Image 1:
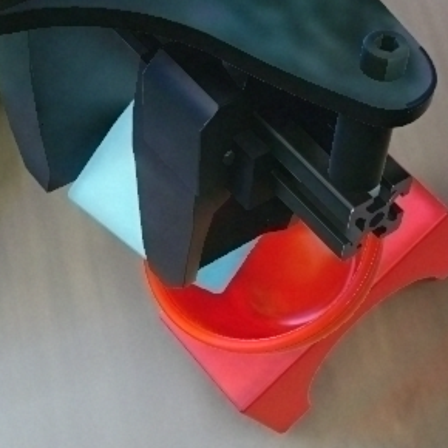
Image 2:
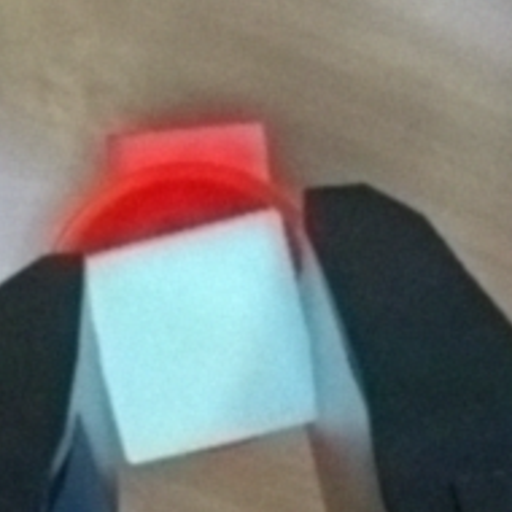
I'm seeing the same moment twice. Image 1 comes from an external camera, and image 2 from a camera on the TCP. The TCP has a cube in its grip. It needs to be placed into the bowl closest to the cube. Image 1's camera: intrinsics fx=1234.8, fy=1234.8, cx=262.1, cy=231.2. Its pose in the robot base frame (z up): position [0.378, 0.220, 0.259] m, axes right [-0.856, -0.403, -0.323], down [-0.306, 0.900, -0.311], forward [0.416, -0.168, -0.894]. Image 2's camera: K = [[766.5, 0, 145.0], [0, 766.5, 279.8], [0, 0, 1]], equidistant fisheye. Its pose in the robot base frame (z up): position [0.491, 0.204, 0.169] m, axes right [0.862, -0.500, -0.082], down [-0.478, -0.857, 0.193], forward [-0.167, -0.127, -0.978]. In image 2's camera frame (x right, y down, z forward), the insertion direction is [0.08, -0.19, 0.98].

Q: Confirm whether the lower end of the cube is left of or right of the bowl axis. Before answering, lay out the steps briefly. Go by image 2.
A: Leading end at (203, 315), bowl at (189, 315)
Gap along the axis ≈ 12.7 mm
Pushed straight in, it lands at (204, 295)
Its miss has a component of 14.7 px right
Scale that way ≈ 6.52 px/mm
Offset = 14.7 / 6.52 = 2.3 mm
Answer: Right
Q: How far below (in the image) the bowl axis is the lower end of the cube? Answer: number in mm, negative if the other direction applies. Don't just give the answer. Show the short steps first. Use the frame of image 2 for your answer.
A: Leading end at (203, 315), bowl at (189, 315)
Gap along the axis ≈ 12.7 mm
Pushed straight in, it lands at (204, 295)
Its miss has a component of 19.5 px up in the image
Scale that way ≈ 6.35 px/mm
Offset = 19.5 / 6.35 = 3.1 mm
Answer: -3.1
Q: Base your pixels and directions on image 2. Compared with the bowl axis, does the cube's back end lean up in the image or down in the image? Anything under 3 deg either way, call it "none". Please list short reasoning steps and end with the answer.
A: Leading end at (203, 315)
20 mm back along its center line: (202, 338)
If it were straight, that would be at (202, 358)
The difference has a component of 19.9 px up in the image
At about 8.63 px/mm, that's 19.9 / 8.63 = 2.3 mm
Its back end leans asin(2.3 / 20) = 7° that way, so its leading end points down in the image
Answer: Up
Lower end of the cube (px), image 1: (214, 207)
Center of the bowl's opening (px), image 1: (257, 227)
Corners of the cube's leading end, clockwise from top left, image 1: (207, 120), (299, 184), (221, 297), (133, 228)
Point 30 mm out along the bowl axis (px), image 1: (197, 170)
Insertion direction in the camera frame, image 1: [0.32, 0.31, 0.89]
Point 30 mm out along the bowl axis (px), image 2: (182, 376)
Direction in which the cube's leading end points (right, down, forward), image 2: [0.08, -0.08, 0.99]
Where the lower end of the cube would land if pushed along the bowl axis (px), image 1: (238, 229)
